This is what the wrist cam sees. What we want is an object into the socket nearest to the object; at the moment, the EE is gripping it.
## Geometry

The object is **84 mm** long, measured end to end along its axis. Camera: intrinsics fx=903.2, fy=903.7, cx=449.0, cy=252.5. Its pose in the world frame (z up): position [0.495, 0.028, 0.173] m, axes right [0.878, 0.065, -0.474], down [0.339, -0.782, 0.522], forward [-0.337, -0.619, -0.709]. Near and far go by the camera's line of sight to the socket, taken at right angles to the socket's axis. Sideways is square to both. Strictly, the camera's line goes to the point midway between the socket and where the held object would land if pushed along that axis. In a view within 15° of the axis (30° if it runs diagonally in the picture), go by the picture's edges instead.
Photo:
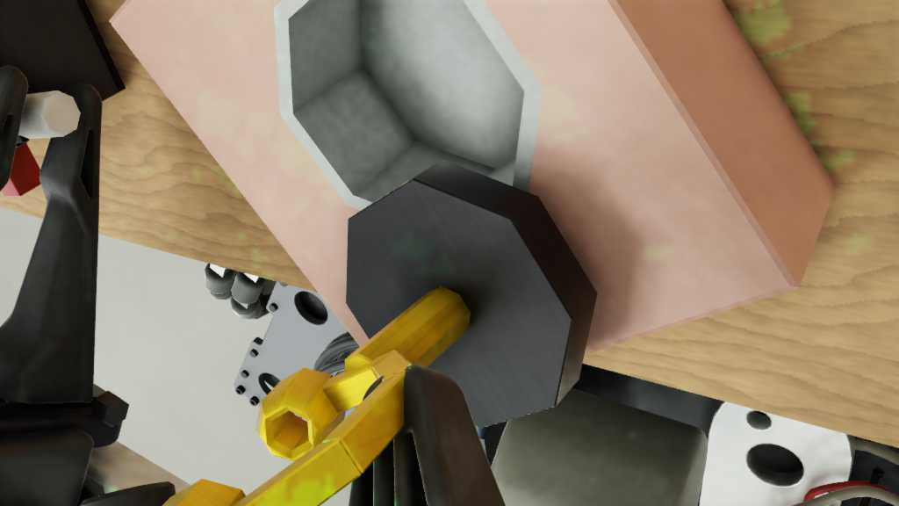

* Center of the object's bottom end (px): (477, 285)
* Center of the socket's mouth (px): (398, 103)
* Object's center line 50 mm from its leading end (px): (295, 441)
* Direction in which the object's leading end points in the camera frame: [0.55, -0.42, 0.72]
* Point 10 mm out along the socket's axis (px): (368, 127)
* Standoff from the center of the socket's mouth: 6.6 mm
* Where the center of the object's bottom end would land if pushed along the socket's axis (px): (493, 266)
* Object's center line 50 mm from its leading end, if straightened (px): (322, 474)
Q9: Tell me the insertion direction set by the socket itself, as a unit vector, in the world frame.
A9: [0.00, 0.00, -1.00]
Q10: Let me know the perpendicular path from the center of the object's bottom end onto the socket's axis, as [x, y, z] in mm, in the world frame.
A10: [-21.9, 27.7, 0.0]
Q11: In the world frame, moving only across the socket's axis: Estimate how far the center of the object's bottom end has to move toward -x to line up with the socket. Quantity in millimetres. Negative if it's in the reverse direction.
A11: 21.9
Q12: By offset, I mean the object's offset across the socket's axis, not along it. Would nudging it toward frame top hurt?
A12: No
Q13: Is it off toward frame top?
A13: No
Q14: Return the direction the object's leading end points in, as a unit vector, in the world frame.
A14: [0.10, -0.08, -0.99]
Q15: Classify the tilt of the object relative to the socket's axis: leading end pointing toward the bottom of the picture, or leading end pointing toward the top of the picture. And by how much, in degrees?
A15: Down, 7 degrees
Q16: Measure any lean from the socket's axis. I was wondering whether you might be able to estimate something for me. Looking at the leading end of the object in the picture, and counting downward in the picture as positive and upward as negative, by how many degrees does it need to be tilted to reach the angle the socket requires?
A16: -7°
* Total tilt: 7 degrees
